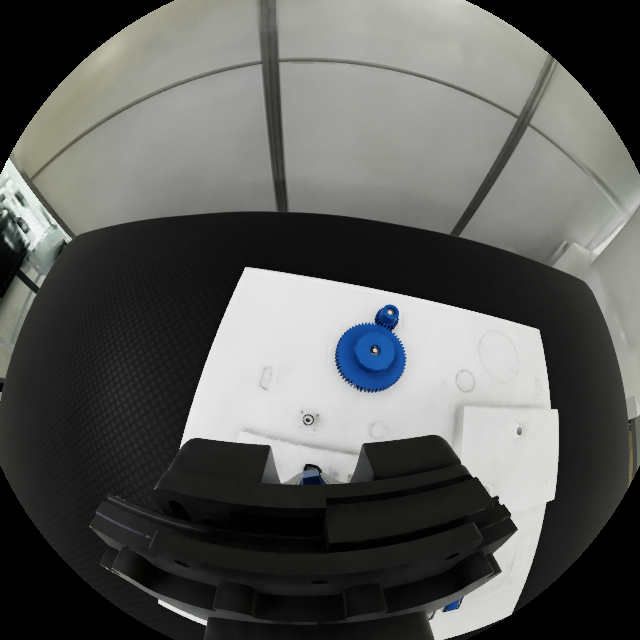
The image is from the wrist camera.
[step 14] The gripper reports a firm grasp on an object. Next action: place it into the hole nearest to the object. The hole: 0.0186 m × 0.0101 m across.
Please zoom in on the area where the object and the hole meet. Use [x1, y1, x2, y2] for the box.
[280, 440, 380, 540]
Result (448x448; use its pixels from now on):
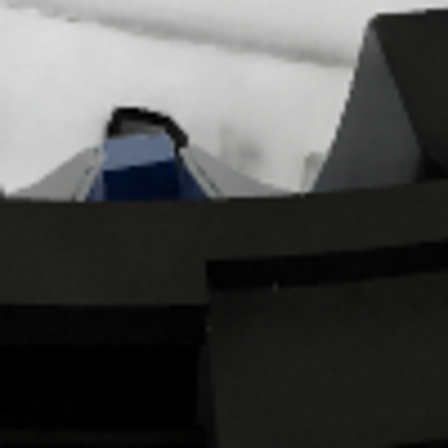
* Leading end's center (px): (143, 183)
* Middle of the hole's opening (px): (141, 175)
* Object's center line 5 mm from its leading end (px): (143, 192)
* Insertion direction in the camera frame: [-0.04, 0.48, 0.88]
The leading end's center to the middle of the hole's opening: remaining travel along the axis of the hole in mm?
Hard to tell from nearly end-on: about 3 to 23 mm. A side view would help.
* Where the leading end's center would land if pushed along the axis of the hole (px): (142, 175)
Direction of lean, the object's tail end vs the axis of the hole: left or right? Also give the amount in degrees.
1° right
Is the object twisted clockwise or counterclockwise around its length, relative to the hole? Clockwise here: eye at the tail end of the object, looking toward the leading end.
Counterclockwise
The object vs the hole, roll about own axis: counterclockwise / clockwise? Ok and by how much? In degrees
22° counterclockwise
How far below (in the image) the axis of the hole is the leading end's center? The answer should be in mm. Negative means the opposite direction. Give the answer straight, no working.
0
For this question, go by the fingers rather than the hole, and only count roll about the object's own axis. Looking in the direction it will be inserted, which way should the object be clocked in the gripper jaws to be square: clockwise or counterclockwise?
Clockwise
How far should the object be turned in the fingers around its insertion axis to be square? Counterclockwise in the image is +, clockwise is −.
-10°
